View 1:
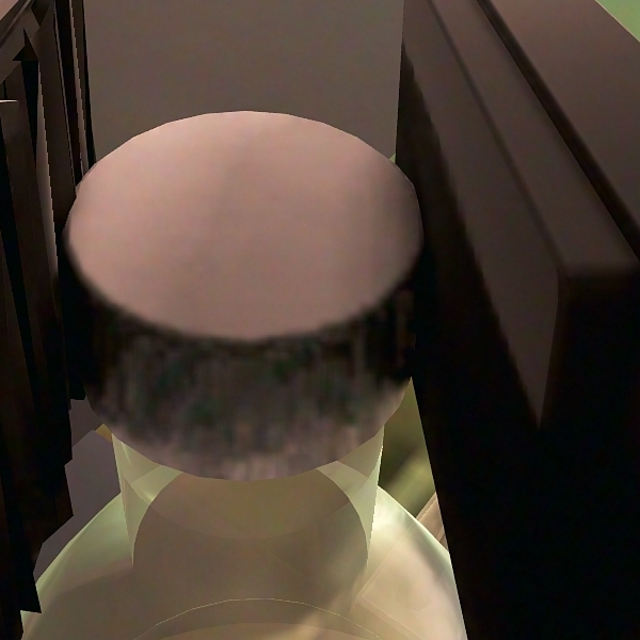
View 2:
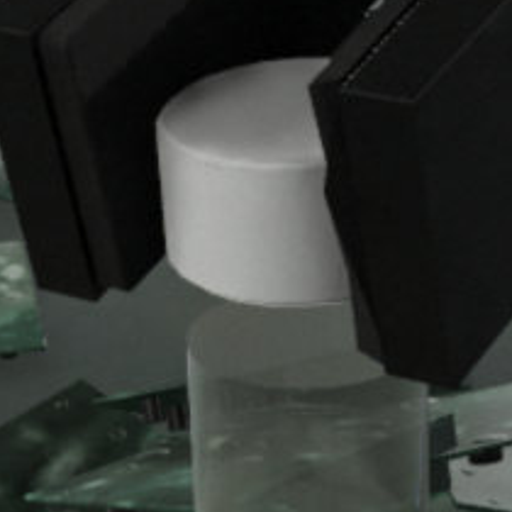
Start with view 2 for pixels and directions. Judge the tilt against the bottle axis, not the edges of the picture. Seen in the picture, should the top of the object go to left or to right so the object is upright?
right

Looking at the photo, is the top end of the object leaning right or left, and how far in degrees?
Left, 2°

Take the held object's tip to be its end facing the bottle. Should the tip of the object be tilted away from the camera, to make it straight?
No
